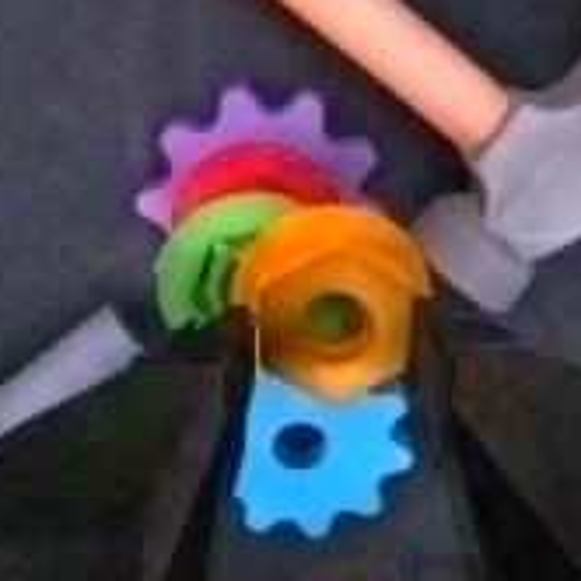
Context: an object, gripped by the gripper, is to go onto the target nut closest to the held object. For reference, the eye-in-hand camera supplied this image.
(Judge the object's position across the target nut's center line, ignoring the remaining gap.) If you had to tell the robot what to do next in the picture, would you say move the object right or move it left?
I'd say move it left.

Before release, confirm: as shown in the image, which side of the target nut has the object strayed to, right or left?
Right
